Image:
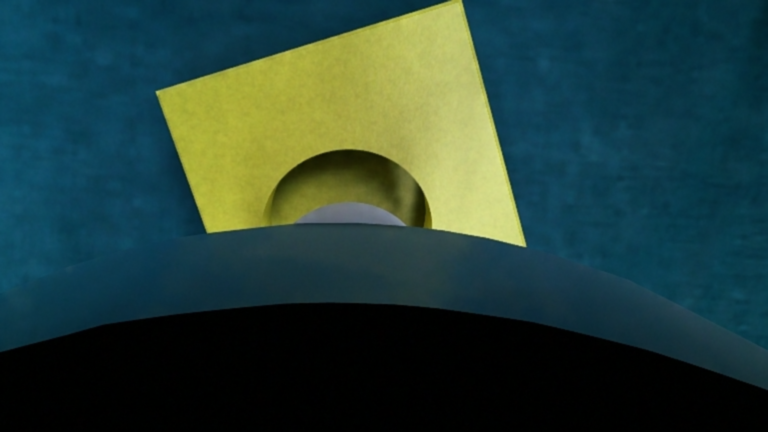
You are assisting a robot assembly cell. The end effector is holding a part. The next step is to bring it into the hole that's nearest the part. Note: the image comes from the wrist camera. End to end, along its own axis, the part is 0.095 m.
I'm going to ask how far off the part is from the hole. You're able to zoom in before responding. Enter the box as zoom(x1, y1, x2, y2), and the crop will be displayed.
zoom(170, 12, 590, 432)
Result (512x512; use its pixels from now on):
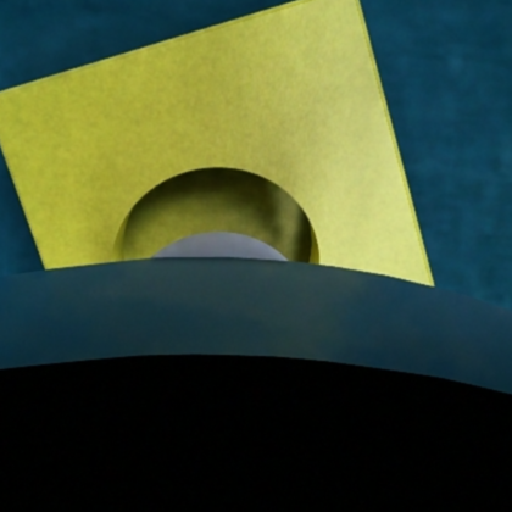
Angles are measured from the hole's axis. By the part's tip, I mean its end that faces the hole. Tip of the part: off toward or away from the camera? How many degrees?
Away, 6.6°
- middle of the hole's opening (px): (215, 266)
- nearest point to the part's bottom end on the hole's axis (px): (215, 272)
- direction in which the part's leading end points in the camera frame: [-0.05, -0.10, 0.99]
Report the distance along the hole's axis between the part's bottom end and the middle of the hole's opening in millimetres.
Can't tell exactly from nearly end-on: probably 0 to 14 mm. A look from the side would settle it.
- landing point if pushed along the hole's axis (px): (216, 315)
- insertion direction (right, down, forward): [-0.03, -0.22, 0.98]
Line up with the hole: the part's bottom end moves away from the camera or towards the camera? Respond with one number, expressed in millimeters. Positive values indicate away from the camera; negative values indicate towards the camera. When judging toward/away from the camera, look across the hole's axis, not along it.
-13
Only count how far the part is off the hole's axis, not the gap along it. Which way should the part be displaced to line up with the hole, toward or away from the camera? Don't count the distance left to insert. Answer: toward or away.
toward
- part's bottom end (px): (215, 323)
